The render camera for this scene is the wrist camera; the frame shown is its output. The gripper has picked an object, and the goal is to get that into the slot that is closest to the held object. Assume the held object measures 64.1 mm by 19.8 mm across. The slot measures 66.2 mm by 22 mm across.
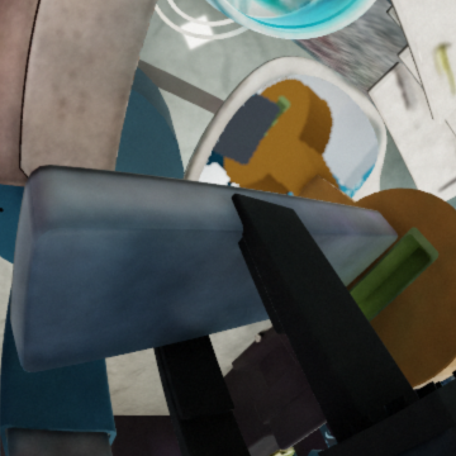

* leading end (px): (353,259)
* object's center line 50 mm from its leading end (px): (304,264)
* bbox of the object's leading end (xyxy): [312, 212, 399, 302]
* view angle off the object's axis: 27°
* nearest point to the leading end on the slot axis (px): (373,283)
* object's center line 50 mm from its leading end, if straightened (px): (296,234)
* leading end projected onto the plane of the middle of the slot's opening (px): (360,262)
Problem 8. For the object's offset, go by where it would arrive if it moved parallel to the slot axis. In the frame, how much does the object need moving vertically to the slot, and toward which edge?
8.2 mm, toward the bottom edge
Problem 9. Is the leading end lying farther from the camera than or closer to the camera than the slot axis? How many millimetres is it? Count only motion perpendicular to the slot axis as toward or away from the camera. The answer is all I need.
farther, 19.7 mm
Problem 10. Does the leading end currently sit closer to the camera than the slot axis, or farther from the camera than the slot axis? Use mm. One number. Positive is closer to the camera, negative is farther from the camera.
-19.7
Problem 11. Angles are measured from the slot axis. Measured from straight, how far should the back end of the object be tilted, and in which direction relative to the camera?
12°, away from the camera
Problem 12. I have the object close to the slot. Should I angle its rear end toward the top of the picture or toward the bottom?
Top
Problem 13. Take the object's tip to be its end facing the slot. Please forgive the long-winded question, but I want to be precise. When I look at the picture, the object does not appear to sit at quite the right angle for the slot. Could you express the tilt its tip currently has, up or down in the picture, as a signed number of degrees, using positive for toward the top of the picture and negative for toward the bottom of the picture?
+14°
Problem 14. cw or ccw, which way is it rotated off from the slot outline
cw
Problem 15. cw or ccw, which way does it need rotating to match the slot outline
ccw
